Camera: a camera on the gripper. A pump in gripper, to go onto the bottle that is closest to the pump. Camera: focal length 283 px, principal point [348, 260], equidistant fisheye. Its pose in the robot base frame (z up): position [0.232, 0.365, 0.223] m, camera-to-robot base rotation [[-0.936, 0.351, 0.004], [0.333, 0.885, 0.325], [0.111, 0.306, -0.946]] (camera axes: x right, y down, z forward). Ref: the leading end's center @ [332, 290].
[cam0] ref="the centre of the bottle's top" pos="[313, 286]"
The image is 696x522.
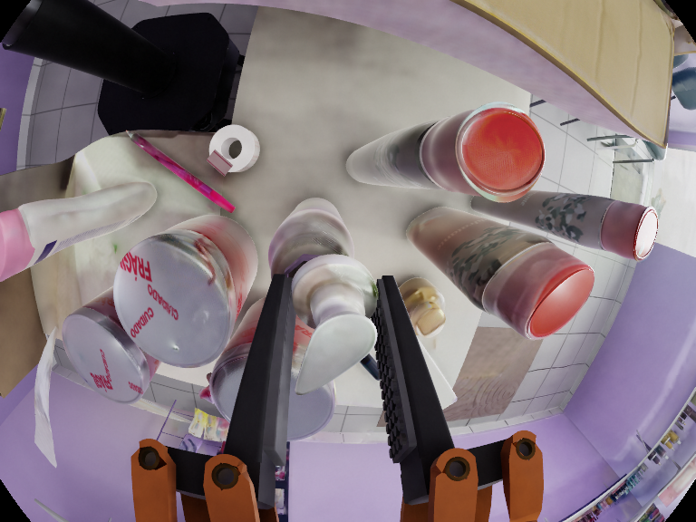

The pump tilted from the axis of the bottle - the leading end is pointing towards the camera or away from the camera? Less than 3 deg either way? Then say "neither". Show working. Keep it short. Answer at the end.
Leading end at [332, 290]
20 mm back along its center line: [337, 325]
If it were straight, that would be at [336, 315]
The difference has a component of 10.5 px away from the camera
At about 2.75 px/mm, that's 10.5 / 2.75 = 3.8 mm
Its rear end leans asin(3.8 / 20) = 11° that way, so its leading end points towards the camera
Answer: towards
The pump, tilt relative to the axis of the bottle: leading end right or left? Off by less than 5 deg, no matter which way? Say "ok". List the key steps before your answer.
Leading end at [332, 290]
20 mm back along its center line: [337, 325]
If it were straight, that would be at [336, 315]
The difference has a component of 0.1 px left
At about 3.2 px/mm, that's 0.1 / 3.2 = 0.0 mm
Its rear end leans asin(0.0 / 20) = 0° that way
Answer: ok
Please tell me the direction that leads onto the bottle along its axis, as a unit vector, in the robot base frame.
[0.00, 0.00, -1.00]
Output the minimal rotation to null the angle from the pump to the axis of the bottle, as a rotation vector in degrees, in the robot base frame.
[10, -3, 0]
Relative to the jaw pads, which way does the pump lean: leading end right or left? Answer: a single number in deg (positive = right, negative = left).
-3
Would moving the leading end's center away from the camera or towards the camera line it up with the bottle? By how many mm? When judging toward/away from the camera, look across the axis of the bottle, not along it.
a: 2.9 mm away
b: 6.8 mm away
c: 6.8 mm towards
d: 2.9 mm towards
a
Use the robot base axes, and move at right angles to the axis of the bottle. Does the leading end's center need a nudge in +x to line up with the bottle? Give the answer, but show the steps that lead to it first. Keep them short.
Move right ≈ -7.6 mm, along [-0.95, 0.31, 0.00]
Move away from the camera ≈ 2.9 mm, along [0.31, 0.95, 0.00]
x: -7.6 × -0.95 + 2.9 × 0.31 = 8.1 mm
Answer: yes
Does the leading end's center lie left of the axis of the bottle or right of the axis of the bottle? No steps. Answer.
right
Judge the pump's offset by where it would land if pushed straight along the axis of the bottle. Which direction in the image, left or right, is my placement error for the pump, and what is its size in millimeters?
Right, 7.6 mm
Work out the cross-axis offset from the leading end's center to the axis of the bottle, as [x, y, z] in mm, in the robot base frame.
[8.1, 0.4, 0.0]
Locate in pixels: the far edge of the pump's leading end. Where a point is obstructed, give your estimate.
[334, 321]
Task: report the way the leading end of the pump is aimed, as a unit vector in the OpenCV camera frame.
[-0.11, -0.48, 0.87]
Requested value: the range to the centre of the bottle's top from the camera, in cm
11.8 cm
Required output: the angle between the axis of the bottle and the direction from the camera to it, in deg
23 deg
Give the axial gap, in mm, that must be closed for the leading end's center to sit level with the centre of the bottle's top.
11.6 mm
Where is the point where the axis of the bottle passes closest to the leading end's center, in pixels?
[312, 298]
